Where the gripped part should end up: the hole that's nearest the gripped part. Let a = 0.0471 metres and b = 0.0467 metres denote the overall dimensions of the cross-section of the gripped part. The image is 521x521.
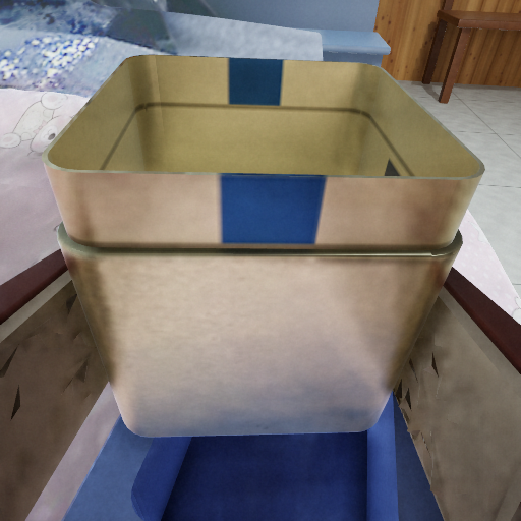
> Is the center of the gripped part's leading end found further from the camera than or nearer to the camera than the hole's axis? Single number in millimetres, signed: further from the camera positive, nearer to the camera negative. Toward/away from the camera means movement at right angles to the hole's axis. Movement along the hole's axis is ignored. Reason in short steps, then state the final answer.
Lower end at (251, 330), hole at (279, 420)
Gap along the axis ≈ 13.9 mm
Pushed straight in, it lands at (250, 369)
Its miss has a component of 49.0 px further from the camera
Scale that way ≈ 3.89 px/mm
Offset = 49.0 / 3.89 = 12.6 mm
So: 12.6

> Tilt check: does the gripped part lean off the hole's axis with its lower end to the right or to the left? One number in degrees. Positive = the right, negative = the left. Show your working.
Lower end at (251, 330)
30 mm back along its center line: (256, 215)
If it were straight, that would be at (253, 213)
The difference has a component of 3.0 px to the right
At about 5.87 px/mm, that's 3.0 / 5.87 = 0.5 mm
Its back end leans asin(0.5 / 30) = 1° that way, so its lower end points to the left
So: -1

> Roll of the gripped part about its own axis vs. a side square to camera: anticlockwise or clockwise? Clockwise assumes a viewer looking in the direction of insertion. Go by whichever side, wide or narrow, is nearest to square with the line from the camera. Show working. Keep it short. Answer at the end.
Across its lower end, its midline runs from (141, 331) to (357, 330)
Square to the camera, that would run from (143, 325) to (358, 335)
So it's rolled about 4° anticlockwise
So: Anticlockwise

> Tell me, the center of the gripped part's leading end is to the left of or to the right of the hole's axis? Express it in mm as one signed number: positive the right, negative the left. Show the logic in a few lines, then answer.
Lower end at (251, 330), hole at (279, 420)
Gap along the axis ≈ 13.9 mm
Pushed straight in, it lands at (250, 369)
Its miss has a component of 31.7 px to the left
Scale that way ≈ 4.38 px/mm
Offset = 31.7 / 4.38 = 7.2 mm
So: -7.2

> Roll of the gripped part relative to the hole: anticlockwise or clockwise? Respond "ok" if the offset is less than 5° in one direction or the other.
Anticlockwise

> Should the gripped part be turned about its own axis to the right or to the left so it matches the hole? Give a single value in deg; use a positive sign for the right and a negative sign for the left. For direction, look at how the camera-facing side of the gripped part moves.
-15

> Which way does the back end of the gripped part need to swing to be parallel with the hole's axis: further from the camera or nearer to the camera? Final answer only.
Further

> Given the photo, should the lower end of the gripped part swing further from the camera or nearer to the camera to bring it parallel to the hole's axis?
Nearer

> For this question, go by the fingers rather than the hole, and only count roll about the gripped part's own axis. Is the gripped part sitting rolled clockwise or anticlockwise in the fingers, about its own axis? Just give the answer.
Anticlockwise
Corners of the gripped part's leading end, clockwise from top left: (158, 261), (336, 262), (387, 433), (115, 439)
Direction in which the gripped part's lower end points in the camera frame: [-0.05, 0.76, 0.64]
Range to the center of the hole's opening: 9.1 cm
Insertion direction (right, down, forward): [-0.03, 0.78, 0.62]
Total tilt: 2°
